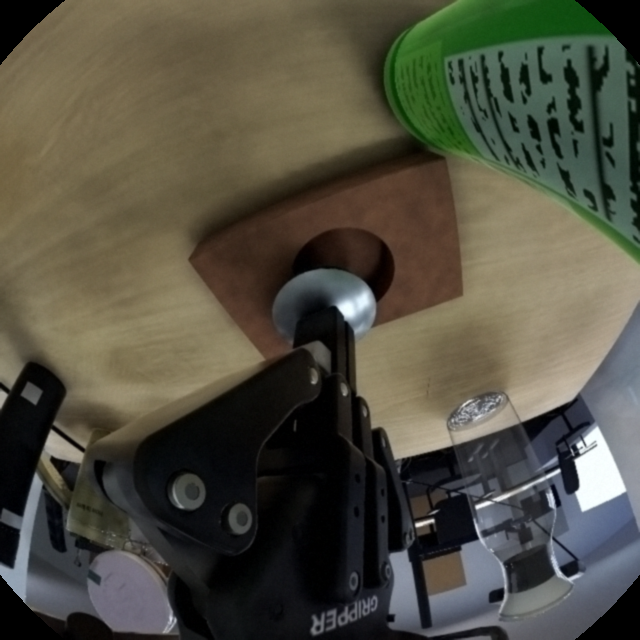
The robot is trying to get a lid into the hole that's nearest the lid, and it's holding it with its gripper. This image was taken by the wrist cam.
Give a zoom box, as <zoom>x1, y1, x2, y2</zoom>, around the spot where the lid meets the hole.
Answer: <zoom>210, 150, 460, 400</zoom>
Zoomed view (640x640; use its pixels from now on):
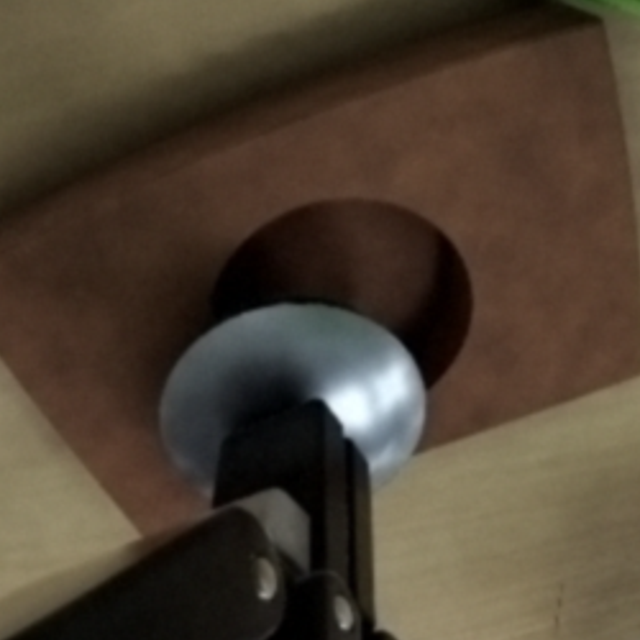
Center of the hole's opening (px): [343, 321]
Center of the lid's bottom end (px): [290, 397]
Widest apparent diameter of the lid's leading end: 231 px
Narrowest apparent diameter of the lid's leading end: 188 px
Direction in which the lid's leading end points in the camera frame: [-0.07, -0.62, 0.78]
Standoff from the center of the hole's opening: 6.0 mm
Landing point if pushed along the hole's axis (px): [288, 379]
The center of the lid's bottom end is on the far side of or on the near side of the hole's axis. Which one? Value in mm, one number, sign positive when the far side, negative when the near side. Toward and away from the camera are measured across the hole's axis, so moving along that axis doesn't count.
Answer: 11.3
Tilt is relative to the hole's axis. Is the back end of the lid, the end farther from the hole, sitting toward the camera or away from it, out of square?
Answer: Toward the camera
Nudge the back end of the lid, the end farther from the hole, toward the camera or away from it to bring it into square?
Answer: Away from it
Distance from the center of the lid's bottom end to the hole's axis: 17.2 mm
